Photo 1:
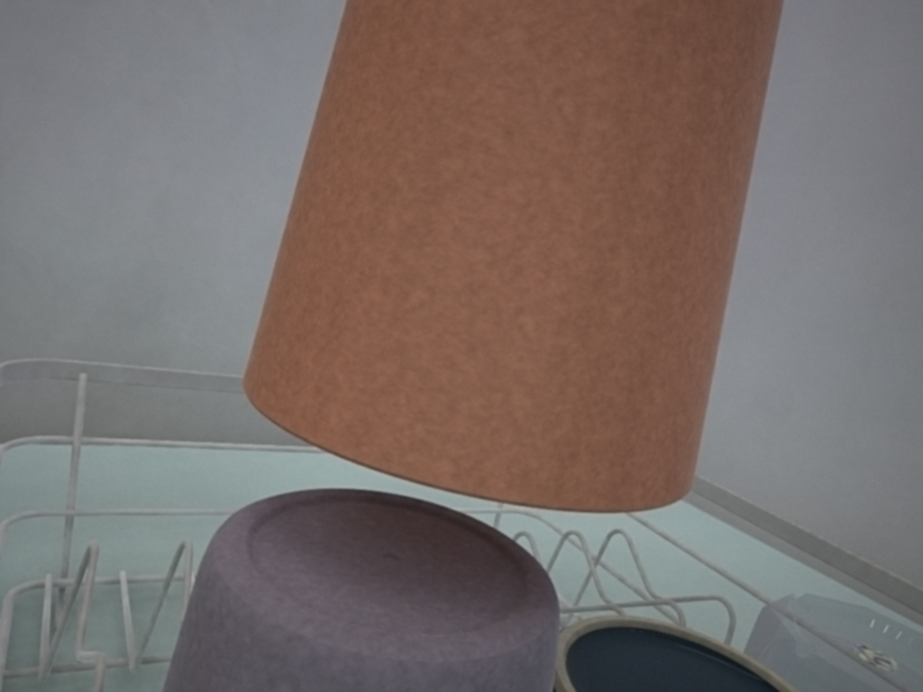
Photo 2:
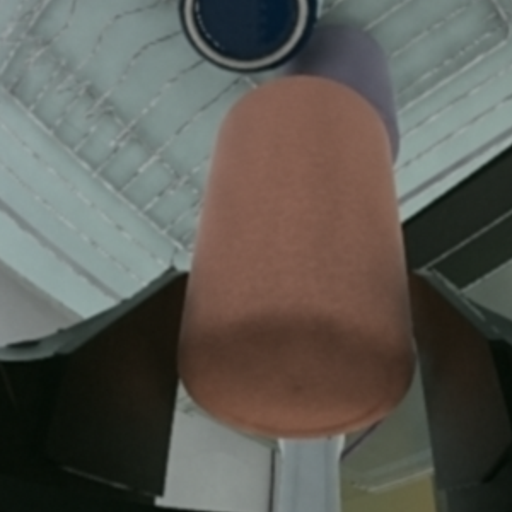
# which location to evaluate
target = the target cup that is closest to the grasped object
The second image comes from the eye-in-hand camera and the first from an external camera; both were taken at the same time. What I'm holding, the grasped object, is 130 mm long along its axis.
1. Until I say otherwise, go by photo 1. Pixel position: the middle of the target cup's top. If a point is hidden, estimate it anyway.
(391, 552)
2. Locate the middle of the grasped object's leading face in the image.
(468, 417)
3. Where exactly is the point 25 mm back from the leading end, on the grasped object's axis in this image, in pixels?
(497, 294)
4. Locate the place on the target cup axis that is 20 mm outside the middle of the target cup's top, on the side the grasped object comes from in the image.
(415, 442)
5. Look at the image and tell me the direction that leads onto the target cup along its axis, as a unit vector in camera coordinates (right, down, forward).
[-0.21, 0.97, 0.14]
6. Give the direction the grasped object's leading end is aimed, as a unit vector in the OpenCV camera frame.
[-0.22, 0.96, 0.15]
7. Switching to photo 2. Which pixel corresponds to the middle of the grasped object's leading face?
(302, 159)
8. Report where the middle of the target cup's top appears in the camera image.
(344, 150)
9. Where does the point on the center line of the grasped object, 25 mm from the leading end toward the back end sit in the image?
(301, 186)
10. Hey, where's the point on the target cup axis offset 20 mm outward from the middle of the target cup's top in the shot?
(347, 168)
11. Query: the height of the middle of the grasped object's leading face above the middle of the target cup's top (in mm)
21.0
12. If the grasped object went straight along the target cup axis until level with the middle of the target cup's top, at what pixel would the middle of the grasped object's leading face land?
(303, 141)
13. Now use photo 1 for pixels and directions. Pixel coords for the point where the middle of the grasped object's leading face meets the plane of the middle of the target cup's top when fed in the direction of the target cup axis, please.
(446, 516)
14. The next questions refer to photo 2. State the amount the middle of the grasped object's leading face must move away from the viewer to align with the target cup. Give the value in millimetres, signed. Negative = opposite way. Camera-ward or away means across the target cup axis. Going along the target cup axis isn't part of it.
+6.1
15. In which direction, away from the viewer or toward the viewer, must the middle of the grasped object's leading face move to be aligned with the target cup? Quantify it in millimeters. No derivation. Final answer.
6.1 mm away
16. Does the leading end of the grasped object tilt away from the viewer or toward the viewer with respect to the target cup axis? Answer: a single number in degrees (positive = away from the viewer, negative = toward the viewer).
0
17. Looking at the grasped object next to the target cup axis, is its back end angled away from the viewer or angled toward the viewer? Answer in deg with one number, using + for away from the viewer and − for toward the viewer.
0
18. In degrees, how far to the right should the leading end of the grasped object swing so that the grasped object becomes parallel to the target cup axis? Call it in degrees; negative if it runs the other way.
+1
